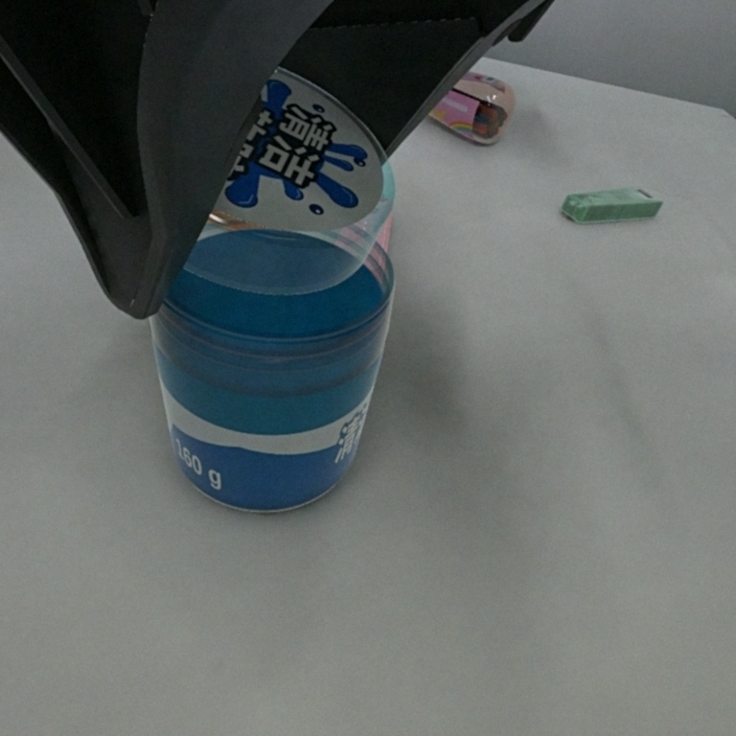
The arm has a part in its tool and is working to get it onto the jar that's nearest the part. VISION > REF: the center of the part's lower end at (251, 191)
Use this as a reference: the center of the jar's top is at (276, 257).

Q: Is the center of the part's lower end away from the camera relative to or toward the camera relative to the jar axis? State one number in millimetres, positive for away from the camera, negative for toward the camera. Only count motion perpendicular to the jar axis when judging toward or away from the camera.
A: 7

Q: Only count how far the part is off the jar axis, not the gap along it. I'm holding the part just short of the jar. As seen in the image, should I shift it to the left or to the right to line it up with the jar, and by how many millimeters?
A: To the right, 7 mm

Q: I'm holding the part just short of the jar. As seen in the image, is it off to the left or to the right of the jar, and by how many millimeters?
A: To the left, 7 mm

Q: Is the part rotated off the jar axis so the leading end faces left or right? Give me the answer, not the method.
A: left

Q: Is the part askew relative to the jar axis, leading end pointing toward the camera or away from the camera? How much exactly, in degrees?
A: away, 12 deg

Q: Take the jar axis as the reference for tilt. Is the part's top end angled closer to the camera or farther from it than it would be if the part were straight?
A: It's angled closer to the camera.

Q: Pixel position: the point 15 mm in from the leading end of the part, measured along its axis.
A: (265, 139)

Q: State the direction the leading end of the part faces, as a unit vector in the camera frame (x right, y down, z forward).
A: [-0.39, 0.52, 0.76]

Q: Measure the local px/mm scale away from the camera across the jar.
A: 2.1

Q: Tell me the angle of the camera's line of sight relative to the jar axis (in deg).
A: 57 deg

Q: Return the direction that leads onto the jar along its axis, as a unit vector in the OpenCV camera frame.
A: [-0.16, 0.71, 0.69]

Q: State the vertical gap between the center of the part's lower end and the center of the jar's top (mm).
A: 14 mm

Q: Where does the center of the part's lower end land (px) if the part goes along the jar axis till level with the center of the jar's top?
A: (251, 240)

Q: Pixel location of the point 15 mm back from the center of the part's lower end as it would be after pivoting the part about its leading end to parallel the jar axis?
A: (252, 129)
